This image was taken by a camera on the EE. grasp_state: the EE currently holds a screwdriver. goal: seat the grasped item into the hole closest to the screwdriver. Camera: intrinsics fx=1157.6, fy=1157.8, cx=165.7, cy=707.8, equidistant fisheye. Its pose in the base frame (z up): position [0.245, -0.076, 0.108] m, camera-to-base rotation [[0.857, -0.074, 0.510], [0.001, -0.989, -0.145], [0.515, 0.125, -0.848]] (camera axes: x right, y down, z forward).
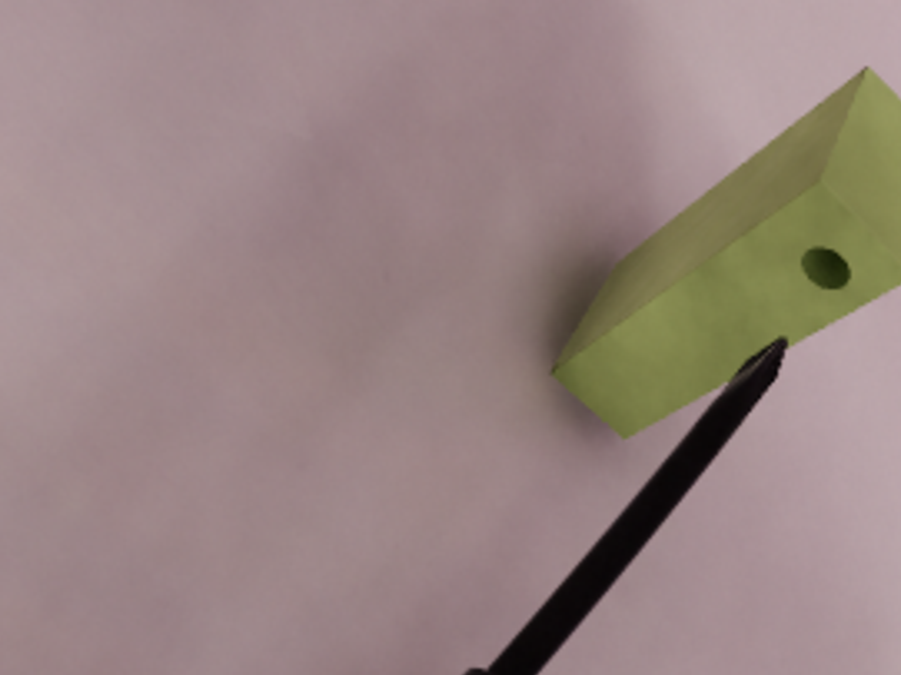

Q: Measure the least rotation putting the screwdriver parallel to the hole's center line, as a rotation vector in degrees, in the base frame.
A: [-5, 5, 6]
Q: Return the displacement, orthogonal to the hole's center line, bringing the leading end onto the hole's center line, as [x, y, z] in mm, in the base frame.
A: [-1.6, 1.4, 3.6]
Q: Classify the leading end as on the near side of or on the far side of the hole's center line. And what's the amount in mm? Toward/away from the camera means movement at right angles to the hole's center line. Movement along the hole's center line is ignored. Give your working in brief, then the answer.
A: Leading end at (783, 340), hole at (825, 268)
Gap along the axis ≈ 12.6 mm
Pushed straight in, it lands at (808, 283)
Its miss has a component of 20.8 px to the far side
Scale that way ≈ 5.23 px/mm
Offset = 20.8 / 5.23 = 4.0 mm
Answer: 4.0 mm to the far side
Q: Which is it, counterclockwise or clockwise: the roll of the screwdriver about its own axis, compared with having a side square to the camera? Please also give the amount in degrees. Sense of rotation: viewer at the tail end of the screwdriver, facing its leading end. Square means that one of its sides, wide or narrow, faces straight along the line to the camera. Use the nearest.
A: Unclear from this view: probably between 46 degrees clockwise and 14 degrees clockwise. I'd look again from closer, or from another side.
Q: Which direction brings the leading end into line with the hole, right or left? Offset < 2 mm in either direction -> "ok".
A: ok
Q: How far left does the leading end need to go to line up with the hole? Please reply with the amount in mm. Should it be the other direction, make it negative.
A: -1.4
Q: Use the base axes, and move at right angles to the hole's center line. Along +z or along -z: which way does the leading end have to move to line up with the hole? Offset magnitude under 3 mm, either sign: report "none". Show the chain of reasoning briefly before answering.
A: Move right ≈ 1.4 mm, along [0.49, -0.43, 0.76]
Move to the far side ≈ -4.0 mm, along [0.57, -0.50, -0.65]
z: 1.4 × 0.76 + -4.0 × -0.65 = 3.7 mm
Answer: +z
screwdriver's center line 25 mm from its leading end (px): (694, 454)
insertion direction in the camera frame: [0.57, -0.79, 0.23]
